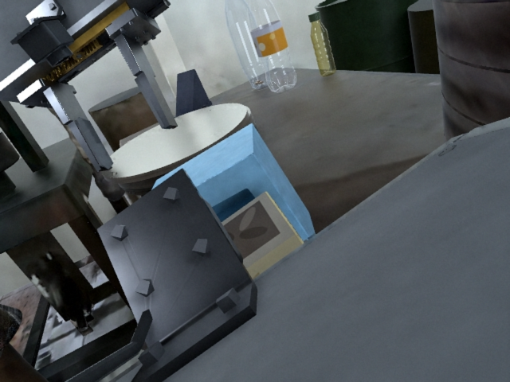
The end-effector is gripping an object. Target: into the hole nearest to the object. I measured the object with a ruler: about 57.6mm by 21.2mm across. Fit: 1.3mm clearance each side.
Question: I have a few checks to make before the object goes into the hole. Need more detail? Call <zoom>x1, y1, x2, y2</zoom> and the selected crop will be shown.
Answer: <zoom>110, 110, 320, 320</zoom>
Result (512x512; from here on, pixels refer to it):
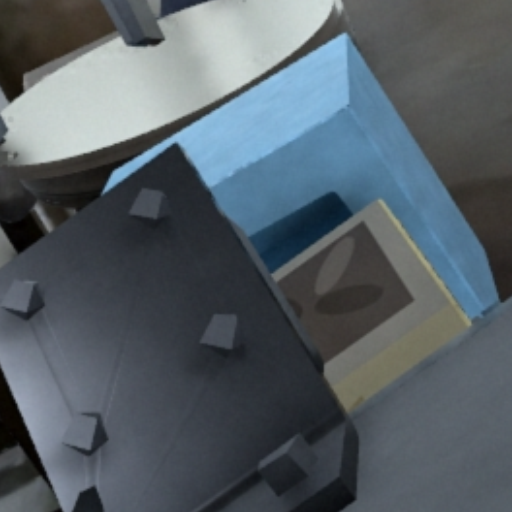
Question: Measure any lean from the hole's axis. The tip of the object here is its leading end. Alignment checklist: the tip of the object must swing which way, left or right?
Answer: right
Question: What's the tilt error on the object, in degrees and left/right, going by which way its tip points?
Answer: 13° left
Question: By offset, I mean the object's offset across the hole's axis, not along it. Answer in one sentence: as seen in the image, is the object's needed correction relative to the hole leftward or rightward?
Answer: Its needed correction is leftward.
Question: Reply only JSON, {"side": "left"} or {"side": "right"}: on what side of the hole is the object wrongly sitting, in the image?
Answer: {"side": "right"}
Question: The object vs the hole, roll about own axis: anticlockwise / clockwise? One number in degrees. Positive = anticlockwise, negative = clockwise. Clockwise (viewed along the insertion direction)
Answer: 0
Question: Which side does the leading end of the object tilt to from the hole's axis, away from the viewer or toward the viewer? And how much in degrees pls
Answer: Away, 6 degrees
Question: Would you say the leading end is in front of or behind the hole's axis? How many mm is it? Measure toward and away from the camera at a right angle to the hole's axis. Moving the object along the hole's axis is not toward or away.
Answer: In front, 7.9 mm
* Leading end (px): (310, 287)
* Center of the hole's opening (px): (267, 269)
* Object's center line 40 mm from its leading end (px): (349, 374)
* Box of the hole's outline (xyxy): [157, 188, 379, 343]
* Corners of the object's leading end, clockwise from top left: (197, 323), (379, 195), (419, 251), (245, 374)
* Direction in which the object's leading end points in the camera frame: [-0.26, -0.40, 0.88]
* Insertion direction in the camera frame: [-0.02, -0.48, 0.88]
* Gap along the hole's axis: 18.9 mm
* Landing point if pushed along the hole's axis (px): (311, 249)
